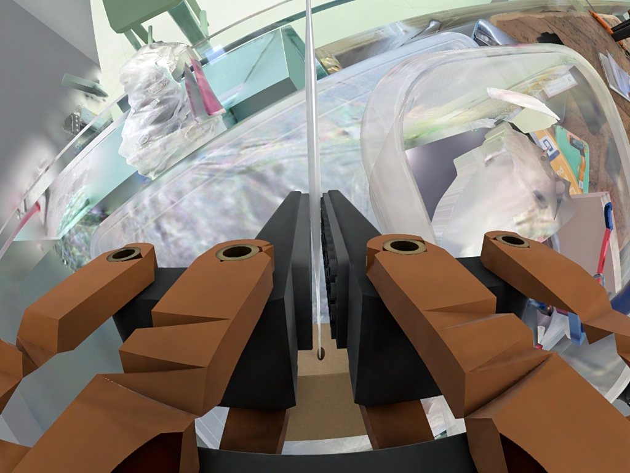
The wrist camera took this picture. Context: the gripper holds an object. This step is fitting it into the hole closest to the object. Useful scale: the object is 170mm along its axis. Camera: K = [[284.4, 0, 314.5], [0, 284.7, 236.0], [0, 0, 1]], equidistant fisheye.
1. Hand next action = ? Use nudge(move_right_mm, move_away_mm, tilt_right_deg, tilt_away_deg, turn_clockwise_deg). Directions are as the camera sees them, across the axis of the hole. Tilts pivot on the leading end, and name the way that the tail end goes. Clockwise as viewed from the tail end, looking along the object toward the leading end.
nudge(0.4, 2.9, -1, -7, 0)

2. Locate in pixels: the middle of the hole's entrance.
[320, 353]

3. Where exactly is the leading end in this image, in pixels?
[320, 356]

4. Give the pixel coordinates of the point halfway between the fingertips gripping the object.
[315, 219]

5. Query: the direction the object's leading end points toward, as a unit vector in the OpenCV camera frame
[0.03, 0.99, 0.11]

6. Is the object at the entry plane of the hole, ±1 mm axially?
yes

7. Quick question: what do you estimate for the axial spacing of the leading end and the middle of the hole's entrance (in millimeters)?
0.5 mm

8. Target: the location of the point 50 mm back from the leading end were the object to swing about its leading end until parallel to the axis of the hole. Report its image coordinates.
[312, 239]

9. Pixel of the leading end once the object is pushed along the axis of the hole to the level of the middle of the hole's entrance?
[320, 357]

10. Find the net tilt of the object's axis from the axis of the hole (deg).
8°
